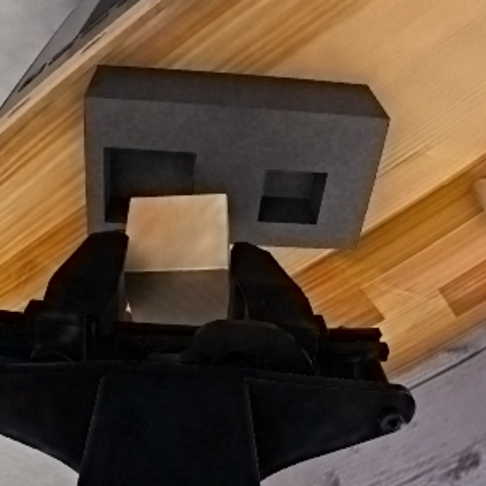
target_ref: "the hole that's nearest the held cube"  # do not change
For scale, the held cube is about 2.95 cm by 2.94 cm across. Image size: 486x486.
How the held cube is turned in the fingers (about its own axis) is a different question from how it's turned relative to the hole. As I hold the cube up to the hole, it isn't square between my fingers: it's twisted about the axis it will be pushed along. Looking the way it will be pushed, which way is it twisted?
Counterclockwise
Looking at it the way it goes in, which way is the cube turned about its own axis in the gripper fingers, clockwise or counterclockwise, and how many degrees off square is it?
8° counterclockwise
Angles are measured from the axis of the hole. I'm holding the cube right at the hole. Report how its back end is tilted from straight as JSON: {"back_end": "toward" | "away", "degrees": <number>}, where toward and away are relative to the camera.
{"back_end": "away", "degrees": 10}
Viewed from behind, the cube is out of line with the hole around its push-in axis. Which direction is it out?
Counterclockwise
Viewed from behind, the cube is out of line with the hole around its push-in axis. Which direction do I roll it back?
Clockwise
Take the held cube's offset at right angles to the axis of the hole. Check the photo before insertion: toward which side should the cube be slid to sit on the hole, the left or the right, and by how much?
The left, 13 mm
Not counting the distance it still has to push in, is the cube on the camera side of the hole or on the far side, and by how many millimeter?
On the camera side, 3 mm.
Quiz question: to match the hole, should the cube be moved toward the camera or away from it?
Away from it
